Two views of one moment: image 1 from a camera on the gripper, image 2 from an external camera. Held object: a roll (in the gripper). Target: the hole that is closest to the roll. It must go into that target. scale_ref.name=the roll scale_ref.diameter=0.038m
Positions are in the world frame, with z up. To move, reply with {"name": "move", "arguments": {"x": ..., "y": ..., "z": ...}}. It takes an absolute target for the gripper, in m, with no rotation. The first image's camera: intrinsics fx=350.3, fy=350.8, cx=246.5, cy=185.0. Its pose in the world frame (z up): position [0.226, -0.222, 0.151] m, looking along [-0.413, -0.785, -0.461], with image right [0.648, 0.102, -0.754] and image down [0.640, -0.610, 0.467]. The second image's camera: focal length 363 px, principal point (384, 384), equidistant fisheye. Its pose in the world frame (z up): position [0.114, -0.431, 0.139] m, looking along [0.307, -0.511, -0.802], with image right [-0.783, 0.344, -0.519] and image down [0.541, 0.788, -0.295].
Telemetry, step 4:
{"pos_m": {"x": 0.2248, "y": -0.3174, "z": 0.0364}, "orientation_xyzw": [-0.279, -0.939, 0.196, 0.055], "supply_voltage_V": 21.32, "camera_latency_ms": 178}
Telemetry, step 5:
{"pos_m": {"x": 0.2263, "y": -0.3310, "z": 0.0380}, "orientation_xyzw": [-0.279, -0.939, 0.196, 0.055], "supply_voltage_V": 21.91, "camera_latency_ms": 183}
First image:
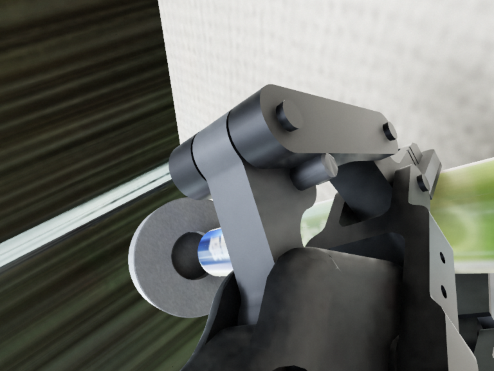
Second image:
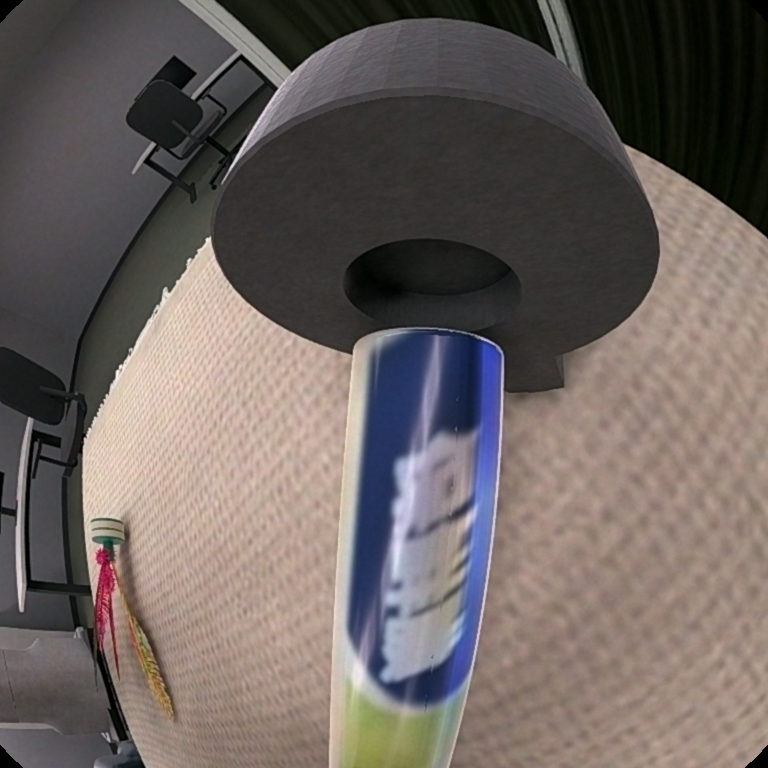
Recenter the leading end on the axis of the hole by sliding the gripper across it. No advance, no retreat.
{"name": "move", "arguments": {"x": 0.2195, "y": -0.3269, "z": 0.0542}}

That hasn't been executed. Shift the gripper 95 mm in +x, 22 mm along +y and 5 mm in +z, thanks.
{"name": "move", "arguments": {"x": 0.3213, "y": -0.3090, "z": 0.0430}}
